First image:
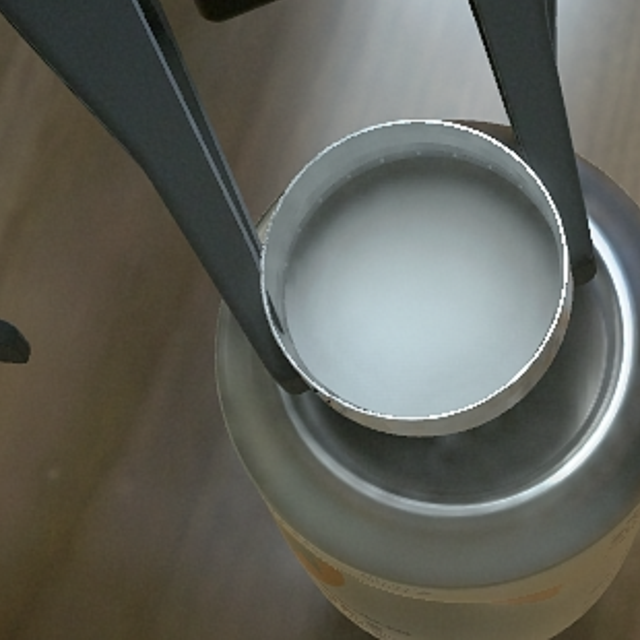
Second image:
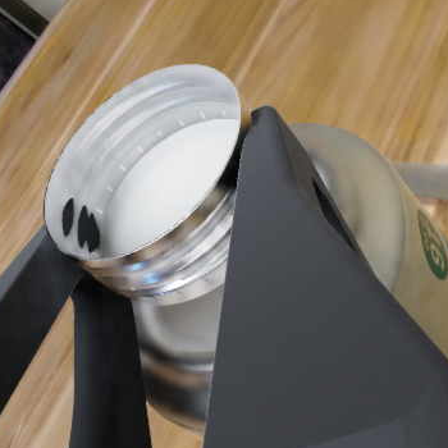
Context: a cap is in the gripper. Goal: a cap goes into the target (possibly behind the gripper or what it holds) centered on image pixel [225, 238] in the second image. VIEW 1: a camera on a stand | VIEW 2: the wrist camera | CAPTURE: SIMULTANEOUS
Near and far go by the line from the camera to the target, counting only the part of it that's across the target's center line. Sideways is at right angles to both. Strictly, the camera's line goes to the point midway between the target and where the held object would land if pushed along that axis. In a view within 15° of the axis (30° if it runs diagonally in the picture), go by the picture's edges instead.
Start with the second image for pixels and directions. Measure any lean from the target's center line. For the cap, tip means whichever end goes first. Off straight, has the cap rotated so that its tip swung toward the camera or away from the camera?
Away from the camera
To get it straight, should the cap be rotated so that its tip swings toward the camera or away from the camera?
Toward the camera
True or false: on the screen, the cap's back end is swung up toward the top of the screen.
True
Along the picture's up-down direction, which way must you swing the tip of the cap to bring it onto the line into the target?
Upward
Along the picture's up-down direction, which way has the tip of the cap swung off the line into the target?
Downward
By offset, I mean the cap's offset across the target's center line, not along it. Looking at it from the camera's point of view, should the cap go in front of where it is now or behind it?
behind
